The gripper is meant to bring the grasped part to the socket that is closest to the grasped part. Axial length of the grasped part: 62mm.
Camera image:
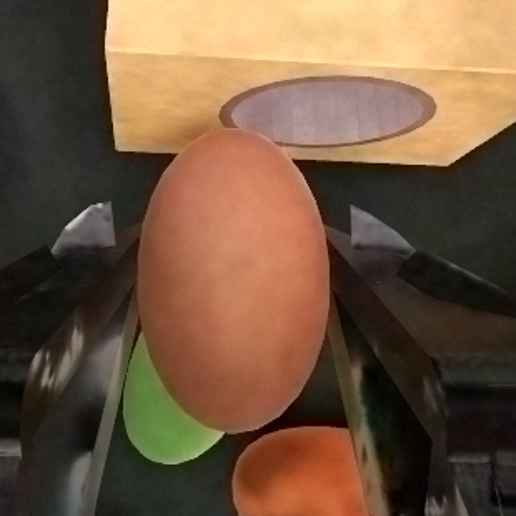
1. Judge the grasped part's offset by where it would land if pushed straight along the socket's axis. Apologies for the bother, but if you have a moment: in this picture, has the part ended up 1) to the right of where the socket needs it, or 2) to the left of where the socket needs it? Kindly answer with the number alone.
2

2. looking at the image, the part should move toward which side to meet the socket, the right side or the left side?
the right side

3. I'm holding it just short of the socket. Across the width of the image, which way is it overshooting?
To the left.

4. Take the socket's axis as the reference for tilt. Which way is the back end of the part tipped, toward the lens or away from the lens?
Toward the lens

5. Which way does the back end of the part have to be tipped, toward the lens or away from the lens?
Away from the lens

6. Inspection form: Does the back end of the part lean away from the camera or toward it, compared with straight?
The back end leans 6° toward the camera.
